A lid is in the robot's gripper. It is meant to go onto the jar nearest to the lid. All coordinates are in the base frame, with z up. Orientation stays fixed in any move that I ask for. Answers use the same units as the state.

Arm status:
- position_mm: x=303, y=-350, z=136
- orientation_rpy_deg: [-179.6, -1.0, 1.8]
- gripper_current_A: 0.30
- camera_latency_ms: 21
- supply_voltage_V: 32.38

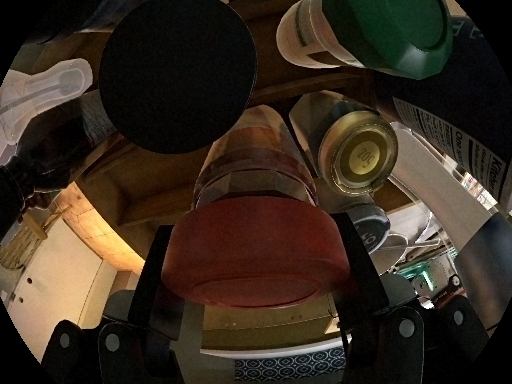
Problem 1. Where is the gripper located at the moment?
x=303, y=-350, z=136
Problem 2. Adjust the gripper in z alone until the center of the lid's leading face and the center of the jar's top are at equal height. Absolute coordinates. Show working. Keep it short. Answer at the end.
Now at x=303, y=-350, z=136
Move by x=0, y=0, z=-5
x: 303 + 0 = 303
y: -350 + 0 = -350
z: 136 - 5 = 131
=> x=303, y=-350, z=131
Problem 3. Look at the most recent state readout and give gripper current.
0.30 A
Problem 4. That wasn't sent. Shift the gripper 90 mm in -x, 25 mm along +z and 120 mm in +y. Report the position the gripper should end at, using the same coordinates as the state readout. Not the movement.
x=213, y=-230, z=161
